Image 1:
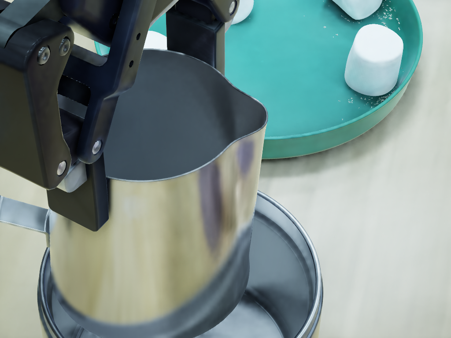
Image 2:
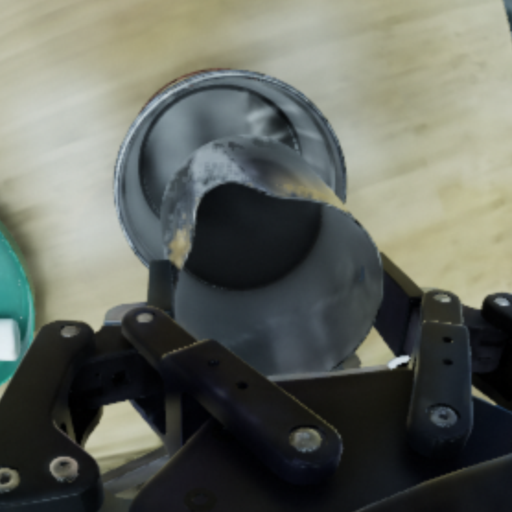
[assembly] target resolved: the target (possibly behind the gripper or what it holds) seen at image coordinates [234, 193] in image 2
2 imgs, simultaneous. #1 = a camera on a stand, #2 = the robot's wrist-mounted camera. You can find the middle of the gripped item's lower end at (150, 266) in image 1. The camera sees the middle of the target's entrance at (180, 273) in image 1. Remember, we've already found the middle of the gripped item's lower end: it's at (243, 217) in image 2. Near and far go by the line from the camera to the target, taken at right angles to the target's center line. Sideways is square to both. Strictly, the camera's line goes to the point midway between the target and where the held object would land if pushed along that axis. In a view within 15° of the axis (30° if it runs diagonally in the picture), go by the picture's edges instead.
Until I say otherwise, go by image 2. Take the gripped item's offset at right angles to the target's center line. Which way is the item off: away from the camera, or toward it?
away
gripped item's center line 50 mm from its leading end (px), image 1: (146, 180)
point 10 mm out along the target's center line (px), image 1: (180, 257)
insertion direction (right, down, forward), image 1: [-0.02, 0.70, 0.72]
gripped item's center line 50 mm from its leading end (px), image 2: (262, 259)
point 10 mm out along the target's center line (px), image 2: (236, 199)
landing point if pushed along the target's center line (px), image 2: (243, 216)
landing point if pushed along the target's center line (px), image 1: (150, 269)
